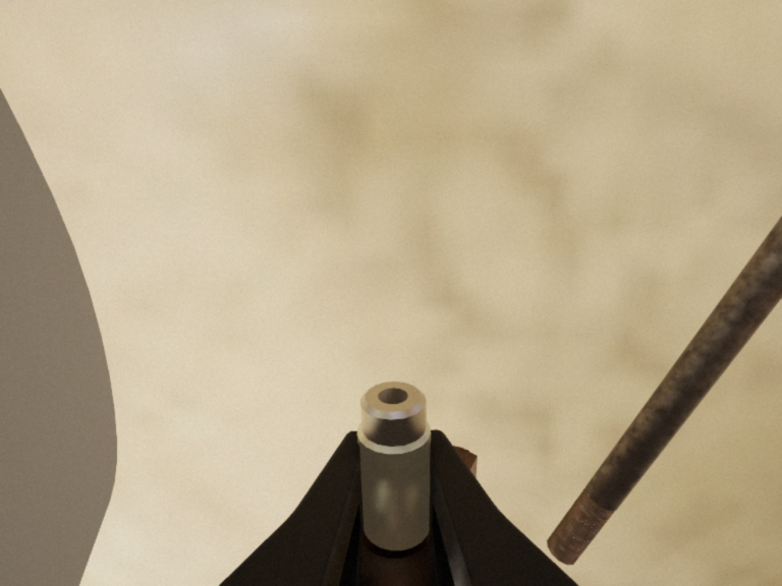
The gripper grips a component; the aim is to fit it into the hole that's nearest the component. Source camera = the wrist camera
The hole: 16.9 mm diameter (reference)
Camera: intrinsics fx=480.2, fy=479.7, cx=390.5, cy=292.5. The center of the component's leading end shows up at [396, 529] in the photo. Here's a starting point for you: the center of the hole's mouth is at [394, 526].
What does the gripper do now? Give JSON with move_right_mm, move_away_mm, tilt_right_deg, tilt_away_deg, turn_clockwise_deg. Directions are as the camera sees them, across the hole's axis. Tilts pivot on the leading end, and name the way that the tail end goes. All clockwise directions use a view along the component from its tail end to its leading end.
{"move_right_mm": -0.4, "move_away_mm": 2.0, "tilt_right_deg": 1, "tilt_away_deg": 0, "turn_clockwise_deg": 0}
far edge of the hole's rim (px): [394, 498]
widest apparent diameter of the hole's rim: 75 px
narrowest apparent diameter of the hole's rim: 60 px
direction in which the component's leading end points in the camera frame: [0.03, 0.94, 0.34]
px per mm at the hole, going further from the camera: 3.5
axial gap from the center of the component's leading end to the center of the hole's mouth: 1.2 mm
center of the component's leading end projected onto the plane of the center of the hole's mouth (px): [396, 533]
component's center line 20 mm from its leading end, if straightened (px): [396, 454]
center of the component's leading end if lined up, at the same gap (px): [394, 522]
